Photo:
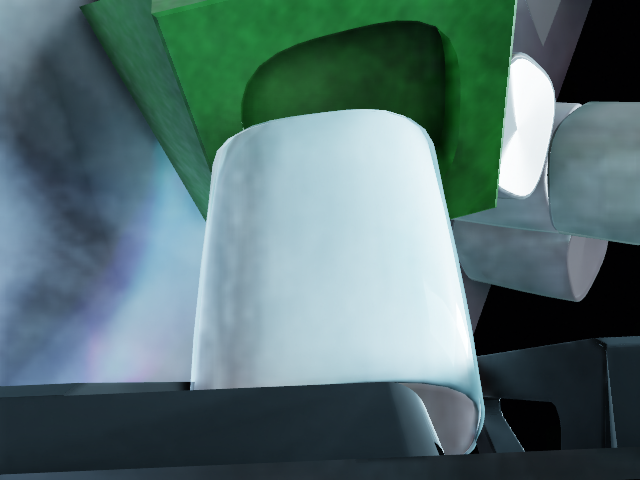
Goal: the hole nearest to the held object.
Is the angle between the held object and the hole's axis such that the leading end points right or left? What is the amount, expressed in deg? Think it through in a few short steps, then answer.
Leading end at [328, 191]
50 mm back along its center line: [334, 312]
If it were straight, that would be at [365, 295]
The difference has a component of 36.0 px left
At about 3.34 px/mm, that's 36.0 / 3.34 = 10.8 mm
Its tail end leans asin(10.8 / 50) = 12° that way, so its leading end points right
So: right, 12 degrees
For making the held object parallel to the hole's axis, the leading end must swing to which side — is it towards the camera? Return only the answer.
no
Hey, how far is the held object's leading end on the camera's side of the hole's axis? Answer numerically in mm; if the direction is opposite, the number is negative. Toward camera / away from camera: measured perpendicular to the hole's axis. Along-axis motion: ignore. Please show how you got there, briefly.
Leading end at [328, 191], hole at [356, 135]
Gap along the axis ≈ 9.7 mm
Pushed straight in, it lands at [322, 175]
Its miss has a component of 24.5 px away from the camera
Scale that way ≈ 2.21 px/mm
Offset = 24.5 / 2.21 = 11.1 mm
So: -11.1
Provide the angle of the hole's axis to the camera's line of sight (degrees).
36 degrees
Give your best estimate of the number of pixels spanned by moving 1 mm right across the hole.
2.8
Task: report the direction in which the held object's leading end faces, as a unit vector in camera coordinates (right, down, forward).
[-0.03, -0.79, 0.62]
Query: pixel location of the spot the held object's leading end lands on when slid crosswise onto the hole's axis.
[363, 150]
